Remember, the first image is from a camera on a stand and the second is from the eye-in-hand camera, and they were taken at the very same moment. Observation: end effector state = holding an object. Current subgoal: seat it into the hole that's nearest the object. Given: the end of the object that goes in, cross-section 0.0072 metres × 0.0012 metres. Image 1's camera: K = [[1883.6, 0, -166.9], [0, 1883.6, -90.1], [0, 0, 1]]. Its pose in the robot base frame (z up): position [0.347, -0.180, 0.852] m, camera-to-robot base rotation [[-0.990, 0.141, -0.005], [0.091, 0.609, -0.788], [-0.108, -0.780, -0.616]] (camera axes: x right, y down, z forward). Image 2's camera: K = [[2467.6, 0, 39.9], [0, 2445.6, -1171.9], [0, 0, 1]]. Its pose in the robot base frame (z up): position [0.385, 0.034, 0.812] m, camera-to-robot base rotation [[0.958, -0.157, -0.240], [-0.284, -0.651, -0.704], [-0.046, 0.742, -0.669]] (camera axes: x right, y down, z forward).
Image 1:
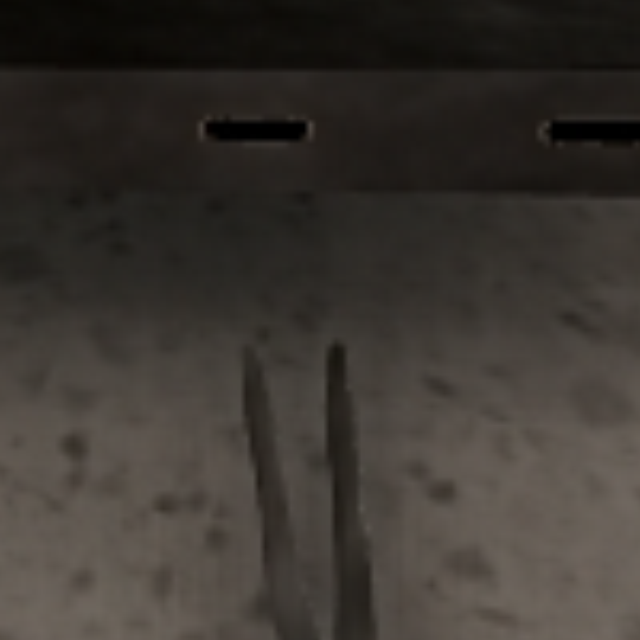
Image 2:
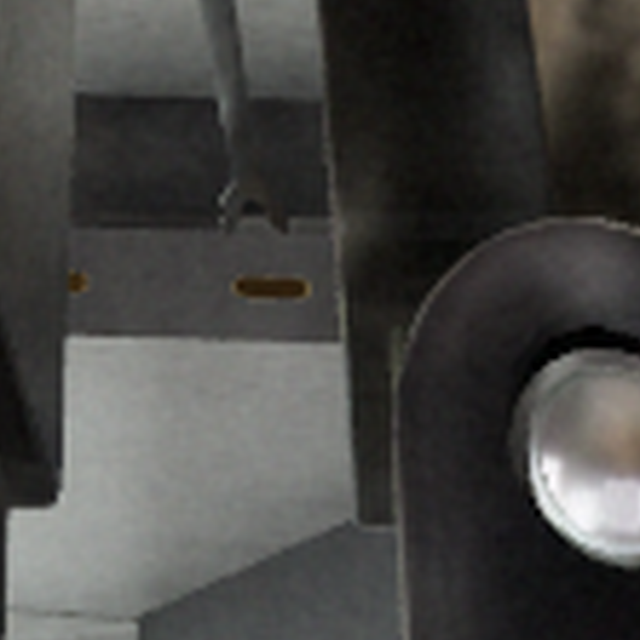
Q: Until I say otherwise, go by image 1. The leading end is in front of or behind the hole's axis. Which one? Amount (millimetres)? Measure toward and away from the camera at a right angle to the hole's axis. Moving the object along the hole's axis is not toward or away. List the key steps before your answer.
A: Leading end at [292, 346], hole at [255, 129]
Gap along the axis ≈ 18.2 mm
Pushed straight in, it lands at [275, 203]
Its miss has a component of 75.1 px away from the viewer
Scale that way ≈ 11.25 px/mm
Offset = 75.1 / 11.25 = 6.7 mm
Answer: 6.7 mm behind
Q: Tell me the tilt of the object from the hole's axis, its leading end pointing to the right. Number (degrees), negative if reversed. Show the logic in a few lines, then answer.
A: Leading end at [292, 346]
10 mm back along its center line: [305, 461]
If it were straight, that would be at [303, 441]
The difference has a component of 0.1 px to the right
At about 15.97 px/mm, that's 0.1 / 15.97 = 0.0 mm
Its rear end leans asin(0.0 / 10) = 0° that way
Answer: 0
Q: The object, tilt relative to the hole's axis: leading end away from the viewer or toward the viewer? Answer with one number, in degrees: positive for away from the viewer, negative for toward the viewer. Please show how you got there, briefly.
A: Leading end at [292, 346]
10 mm back along its center line: [305, 461]
If it were straight, that would be at [303, 441]
The difference has a component of 21.9 px away from the viewer
At about 12.6 px/mm, that's 21.9 / 12.6 = 1.7 mm
Its rear end leans asin(1.7 / 10) = 10° that way, so its leading end points toward the viewer
Answer: -10
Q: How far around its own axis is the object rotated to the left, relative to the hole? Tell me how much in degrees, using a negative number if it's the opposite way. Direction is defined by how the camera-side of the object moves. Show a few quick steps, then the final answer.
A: Across its leading end, its midline runs from [240, 347] to [343, 345]
Matched to the hole, that would run from [240, 345] to [343, 347]
So it's rolled about 2° to the left
Answer: 2
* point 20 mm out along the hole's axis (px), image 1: [271, 280]
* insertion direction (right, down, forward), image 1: [0.15, -0.40, 0.90]
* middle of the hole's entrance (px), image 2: [271, 287]
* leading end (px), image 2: [255, 230]
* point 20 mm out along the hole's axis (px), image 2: [272, 302]
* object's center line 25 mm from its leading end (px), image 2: [250, 195]
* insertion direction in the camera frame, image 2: [0.08, 0.45, 0.89]
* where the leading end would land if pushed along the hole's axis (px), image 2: [256, 221]
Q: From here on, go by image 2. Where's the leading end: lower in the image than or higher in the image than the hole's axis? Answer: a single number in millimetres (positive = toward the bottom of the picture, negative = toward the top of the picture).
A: -6.6
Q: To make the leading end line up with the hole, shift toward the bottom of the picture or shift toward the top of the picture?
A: down
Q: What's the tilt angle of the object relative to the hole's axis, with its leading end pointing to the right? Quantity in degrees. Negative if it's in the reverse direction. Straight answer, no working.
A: 1
